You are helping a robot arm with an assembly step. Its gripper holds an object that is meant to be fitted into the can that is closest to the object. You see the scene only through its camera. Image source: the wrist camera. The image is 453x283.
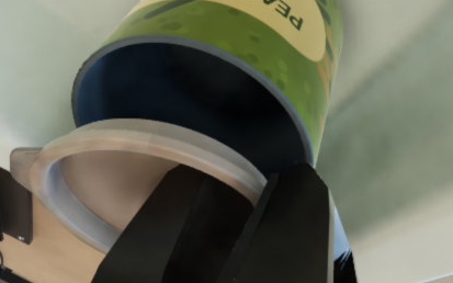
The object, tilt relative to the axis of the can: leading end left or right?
Left

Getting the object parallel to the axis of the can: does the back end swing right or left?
Left

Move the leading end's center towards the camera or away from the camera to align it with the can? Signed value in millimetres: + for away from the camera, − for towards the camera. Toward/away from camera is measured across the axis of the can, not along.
-10

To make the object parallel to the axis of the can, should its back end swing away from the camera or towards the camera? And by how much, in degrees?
Towards, 1°

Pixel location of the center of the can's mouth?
(183, 155)

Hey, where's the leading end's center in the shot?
(165, 197)

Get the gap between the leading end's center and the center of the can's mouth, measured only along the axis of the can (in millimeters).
7 mm

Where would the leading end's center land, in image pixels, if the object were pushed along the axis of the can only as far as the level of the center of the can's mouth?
(175, 178)
